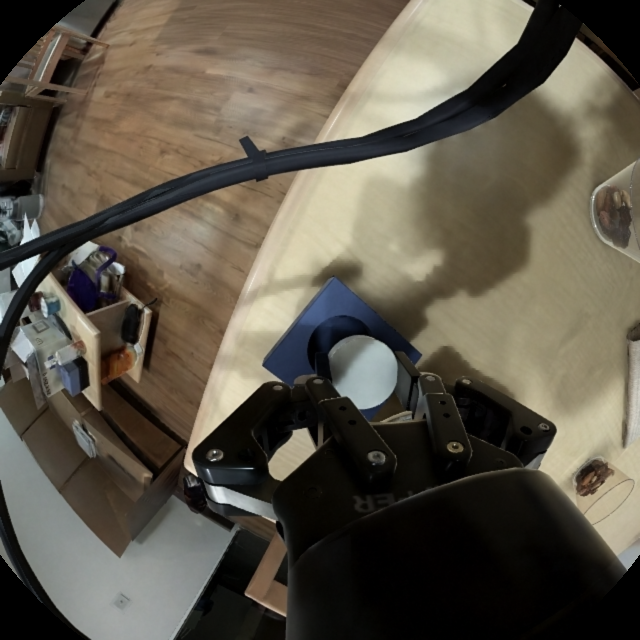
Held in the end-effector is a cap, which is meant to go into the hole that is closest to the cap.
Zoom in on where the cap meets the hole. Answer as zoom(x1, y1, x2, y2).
zoom(250, 290, 420, 460)
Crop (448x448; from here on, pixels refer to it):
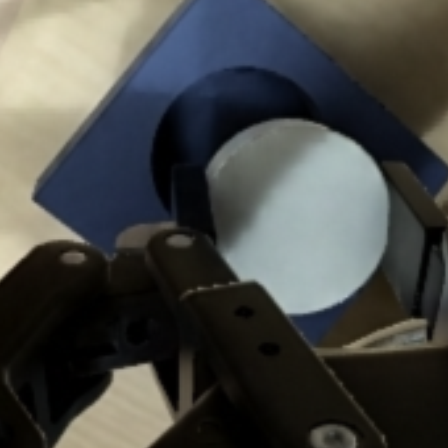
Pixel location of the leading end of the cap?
x=286, y=208
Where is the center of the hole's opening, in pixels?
x=243, y=159
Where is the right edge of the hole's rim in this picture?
x=330, y=155
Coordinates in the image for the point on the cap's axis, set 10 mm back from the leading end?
x=293, y=216
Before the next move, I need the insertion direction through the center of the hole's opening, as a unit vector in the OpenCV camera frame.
[-0.15, -0.07, 0.99]
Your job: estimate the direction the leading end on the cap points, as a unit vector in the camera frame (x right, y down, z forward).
[-0.03, -0.02, 1.00]
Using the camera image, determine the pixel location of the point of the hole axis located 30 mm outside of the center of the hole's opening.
x=276, y=185
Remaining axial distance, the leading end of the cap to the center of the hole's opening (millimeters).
4.4 mm
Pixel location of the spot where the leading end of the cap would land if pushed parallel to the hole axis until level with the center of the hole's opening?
x=281, y=204
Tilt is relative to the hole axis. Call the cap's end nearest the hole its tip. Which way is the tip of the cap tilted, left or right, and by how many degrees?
Right, 6 degrees
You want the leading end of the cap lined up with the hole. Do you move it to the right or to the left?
left
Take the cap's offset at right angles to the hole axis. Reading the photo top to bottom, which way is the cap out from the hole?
Toward the bottom
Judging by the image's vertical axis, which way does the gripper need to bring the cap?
Up
